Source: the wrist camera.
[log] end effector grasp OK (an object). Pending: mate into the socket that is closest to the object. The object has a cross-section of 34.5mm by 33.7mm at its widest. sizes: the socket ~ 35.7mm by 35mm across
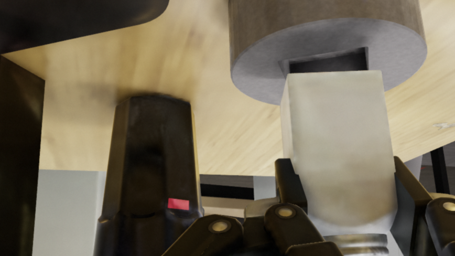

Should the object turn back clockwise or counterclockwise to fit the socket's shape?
counterclockwise

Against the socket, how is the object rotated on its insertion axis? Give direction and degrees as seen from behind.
Clockwise 16°

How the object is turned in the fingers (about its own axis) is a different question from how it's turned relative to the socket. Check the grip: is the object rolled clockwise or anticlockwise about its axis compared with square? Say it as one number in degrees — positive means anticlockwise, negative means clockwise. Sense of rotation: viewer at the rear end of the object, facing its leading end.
-2

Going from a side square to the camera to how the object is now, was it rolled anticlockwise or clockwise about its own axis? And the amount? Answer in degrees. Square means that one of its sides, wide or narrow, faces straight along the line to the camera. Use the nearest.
Clockwise, 13 degrees

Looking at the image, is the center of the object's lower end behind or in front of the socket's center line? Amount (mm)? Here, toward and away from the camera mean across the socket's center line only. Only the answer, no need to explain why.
In front, 11.4 mm

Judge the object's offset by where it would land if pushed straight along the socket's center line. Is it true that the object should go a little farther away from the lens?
Yes

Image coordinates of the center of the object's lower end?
(326, 89)

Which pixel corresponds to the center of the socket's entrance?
(325, 72)

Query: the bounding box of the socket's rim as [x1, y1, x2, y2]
[277, 46, 369, 93]

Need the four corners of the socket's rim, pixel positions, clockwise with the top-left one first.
(277, 61), (368, 46), (369, 82), (291, 93)

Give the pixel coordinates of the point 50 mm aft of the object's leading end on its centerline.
(339, 215)

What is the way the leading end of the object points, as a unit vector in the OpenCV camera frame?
[-0.05, -0.96, 0.27]

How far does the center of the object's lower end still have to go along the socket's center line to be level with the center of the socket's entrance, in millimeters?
12.6 mm

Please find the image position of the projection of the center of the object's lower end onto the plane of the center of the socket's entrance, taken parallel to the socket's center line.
(323, 60)

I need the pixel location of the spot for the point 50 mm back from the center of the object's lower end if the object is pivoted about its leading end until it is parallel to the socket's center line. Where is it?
(338, 215)
